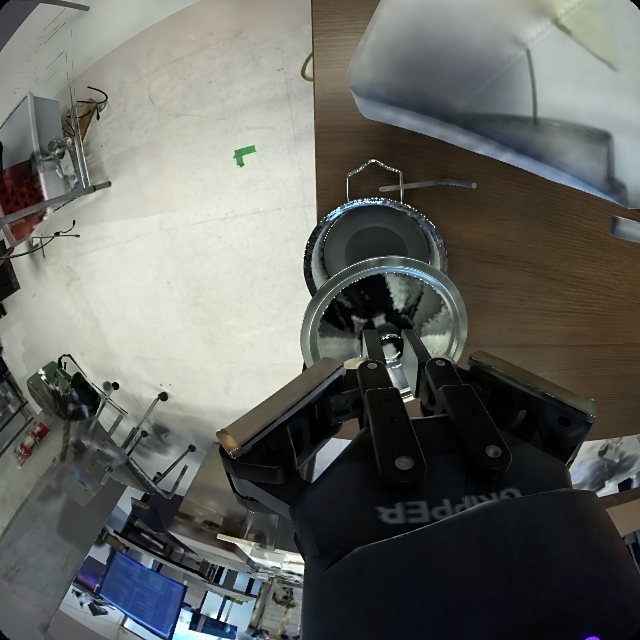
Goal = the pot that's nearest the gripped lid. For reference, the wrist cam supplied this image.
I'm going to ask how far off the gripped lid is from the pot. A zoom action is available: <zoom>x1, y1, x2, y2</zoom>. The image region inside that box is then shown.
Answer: <zoom>210, 100, 560, 450</zoom>
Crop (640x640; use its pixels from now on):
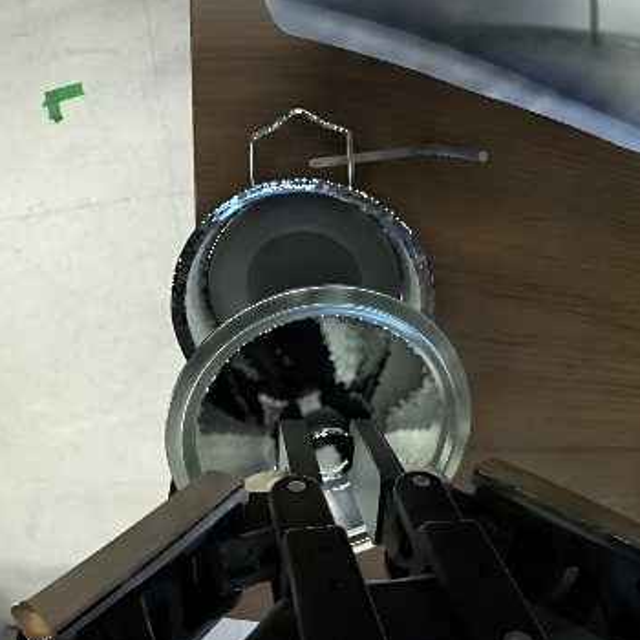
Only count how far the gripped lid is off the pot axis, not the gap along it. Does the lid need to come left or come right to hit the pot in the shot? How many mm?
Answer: Left, 8 mm
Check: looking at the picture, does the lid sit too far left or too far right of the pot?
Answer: Too far right
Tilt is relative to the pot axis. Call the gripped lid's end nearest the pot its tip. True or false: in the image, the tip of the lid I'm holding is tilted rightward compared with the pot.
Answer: False
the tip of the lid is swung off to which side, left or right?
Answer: left
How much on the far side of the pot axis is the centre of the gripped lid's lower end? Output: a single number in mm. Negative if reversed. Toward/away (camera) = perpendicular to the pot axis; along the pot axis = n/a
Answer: 23
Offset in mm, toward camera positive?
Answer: -23 mm
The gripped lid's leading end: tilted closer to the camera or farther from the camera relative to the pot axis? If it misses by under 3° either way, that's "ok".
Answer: Farther
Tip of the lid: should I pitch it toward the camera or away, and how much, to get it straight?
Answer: Toward, 5°
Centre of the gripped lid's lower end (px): (322, 436)
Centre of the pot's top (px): (302, 313)
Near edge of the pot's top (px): (300, 177)
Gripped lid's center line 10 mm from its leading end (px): (328, 453)
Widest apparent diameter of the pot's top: 266 px
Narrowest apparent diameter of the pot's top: 247 px
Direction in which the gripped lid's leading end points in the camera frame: [0.02, -0.44, 0.90]
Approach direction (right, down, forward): [0.18, -0.51, 0.84]
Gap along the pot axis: 45 mm
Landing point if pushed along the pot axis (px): (322, 370)
